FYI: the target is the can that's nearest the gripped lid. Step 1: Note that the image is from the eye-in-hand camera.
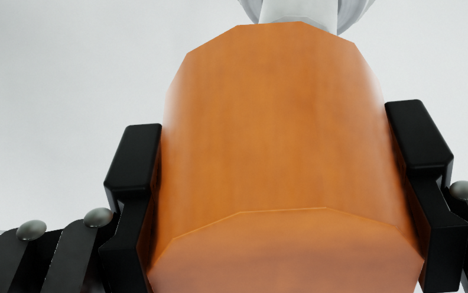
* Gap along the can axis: 18.1 mm
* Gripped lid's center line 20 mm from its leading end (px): [278, 184]
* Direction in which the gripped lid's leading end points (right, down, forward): [-0.03, -0.75, 0.67]
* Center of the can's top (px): [295, 49]
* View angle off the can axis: 37°
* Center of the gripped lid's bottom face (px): [272, 105]
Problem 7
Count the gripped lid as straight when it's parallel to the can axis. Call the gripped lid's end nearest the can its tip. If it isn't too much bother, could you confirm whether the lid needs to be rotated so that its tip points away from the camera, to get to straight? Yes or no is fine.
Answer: Yes
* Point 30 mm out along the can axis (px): [283, 147]
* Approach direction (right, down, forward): [0.12, -0.71, 0.69]
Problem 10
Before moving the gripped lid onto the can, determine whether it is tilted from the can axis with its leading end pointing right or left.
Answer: Left
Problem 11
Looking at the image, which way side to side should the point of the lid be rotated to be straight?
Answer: Right
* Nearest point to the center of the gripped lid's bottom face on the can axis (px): [288, 104]
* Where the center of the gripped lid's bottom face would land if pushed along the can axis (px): [280, 51]
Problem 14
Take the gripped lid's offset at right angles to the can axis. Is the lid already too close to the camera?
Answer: No
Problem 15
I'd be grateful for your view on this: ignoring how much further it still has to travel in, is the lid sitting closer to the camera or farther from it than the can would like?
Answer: farther
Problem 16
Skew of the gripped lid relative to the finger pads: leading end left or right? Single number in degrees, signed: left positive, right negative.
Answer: 0
